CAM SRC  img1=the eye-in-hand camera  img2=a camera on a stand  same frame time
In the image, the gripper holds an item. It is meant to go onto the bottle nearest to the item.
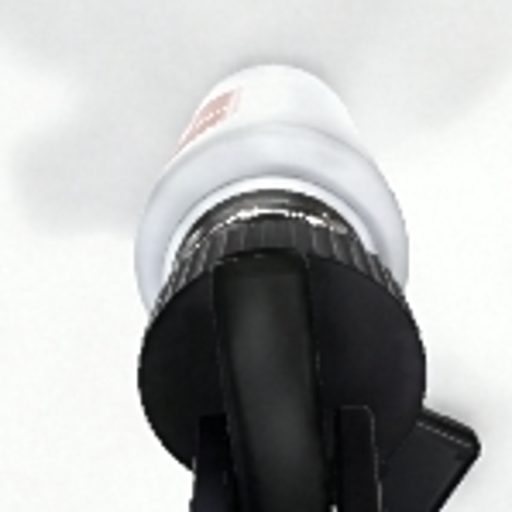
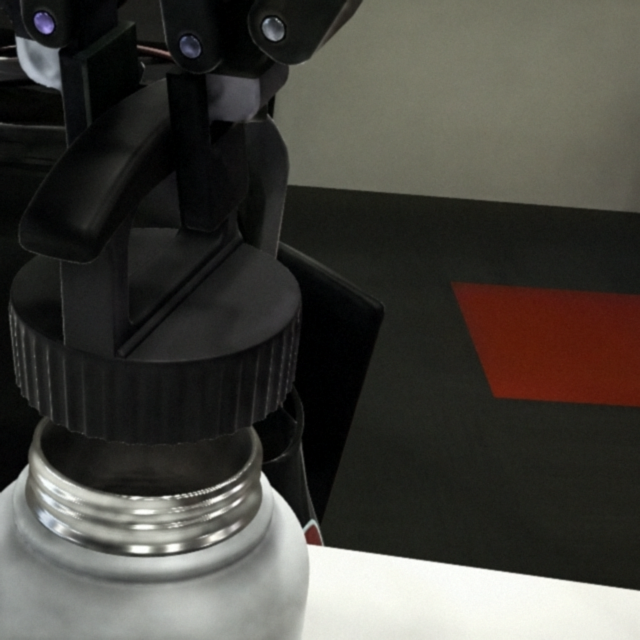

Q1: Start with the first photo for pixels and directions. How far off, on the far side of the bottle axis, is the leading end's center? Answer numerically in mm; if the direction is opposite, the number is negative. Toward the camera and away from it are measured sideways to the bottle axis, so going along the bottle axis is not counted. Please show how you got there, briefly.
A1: The first photo: leading end at (280, 341), bottle at (271, 307)
The second photo: leading end at (157, 367), bottle at (147, 436)
Let g be the gap along the axis, d the offset away from the first photo's camera, and s the offset to the right in the first photo
s ≈ 2.5 mm
In the first photo it looks 9.0 mm out along the axis: 0.38 g + 0.93 d - 0.01 s = 9.0
In the second photo it looks 17.0 mm out along the axis: 0.86 g - 0.44 d - 0.26 s = 17.0
Solving: g = 21.1 mm, d = 1.1 mm
=> 1.1
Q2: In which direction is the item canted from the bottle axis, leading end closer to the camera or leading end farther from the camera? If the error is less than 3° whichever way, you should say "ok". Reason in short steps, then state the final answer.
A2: Leading end at (280, 341)
50 mm back along its center line: (284, 460)
If it were straight, that would be at (283, 444)
The difference has a component of 15.9 px farther from the camera
At about 4.17 px/mm, that's 15.9 / 4.17 = 3.8 mm
Its rear end leans asin(3.8 / 50) = 4° that way, so its leading end points closer to the camera
=> closer
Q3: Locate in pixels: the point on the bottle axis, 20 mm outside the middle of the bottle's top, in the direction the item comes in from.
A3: (271, 336)
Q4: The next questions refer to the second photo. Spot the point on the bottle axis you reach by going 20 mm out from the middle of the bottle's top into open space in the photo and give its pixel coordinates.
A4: (150, 367)
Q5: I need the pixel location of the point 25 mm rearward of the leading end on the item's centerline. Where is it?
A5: (158, 277)
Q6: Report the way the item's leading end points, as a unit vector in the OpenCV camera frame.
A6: [-0.07, 0.87, 0.48]
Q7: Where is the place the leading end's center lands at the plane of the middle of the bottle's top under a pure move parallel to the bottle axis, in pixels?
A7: (153, 441)
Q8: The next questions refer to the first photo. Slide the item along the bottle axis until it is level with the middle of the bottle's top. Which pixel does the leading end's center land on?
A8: (279, 311)
